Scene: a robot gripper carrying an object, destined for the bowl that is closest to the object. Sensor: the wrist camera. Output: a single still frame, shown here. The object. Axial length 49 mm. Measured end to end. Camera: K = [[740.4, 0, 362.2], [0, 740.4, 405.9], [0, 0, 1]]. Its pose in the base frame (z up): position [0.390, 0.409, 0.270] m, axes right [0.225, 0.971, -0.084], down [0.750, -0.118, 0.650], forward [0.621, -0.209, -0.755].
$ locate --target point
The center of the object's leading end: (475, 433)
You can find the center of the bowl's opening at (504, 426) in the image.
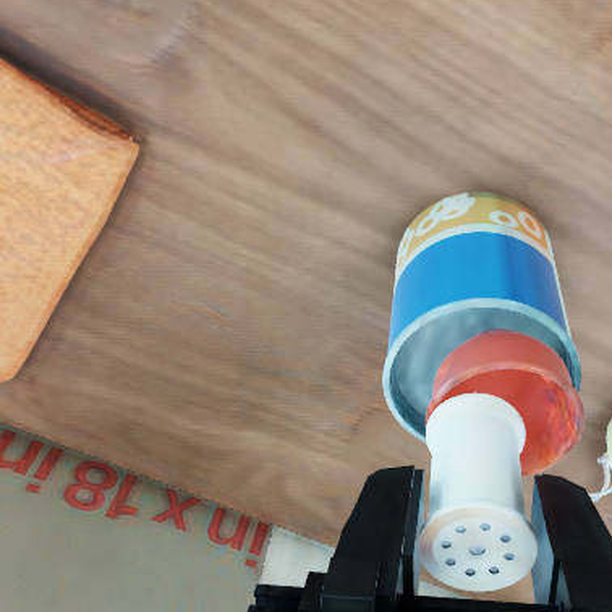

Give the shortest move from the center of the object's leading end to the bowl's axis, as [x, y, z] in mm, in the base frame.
[0.9, 8.7, 0.0]

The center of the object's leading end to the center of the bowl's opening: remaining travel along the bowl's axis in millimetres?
3.0 mm

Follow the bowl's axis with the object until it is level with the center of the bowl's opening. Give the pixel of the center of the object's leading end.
(474, 427)

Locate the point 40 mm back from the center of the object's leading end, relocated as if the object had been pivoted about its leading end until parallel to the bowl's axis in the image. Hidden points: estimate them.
(479, 539)

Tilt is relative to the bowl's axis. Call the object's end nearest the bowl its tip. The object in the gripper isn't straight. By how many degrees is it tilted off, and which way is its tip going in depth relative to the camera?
7°, tip away from the camera

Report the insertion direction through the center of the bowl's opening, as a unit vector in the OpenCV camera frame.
[0.08, -0.65, 0.76]

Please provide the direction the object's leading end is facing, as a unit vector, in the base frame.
[0.12, 0.00, -0.99]

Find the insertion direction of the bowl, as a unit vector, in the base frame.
[0.00, 0.00, -1.00]

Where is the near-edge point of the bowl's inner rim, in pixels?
(501, 370)

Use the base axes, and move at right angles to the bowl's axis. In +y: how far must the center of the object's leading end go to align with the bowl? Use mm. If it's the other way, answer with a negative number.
8.7

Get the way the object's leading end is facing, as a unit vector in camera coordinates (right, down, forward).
[0.11, -0.55, 0.83]

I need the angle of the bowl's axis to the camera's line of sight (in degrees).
42°

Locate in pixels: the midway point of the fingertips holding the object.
(477, 505)

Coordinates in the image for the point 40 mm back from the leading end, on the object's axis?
(476, 525)
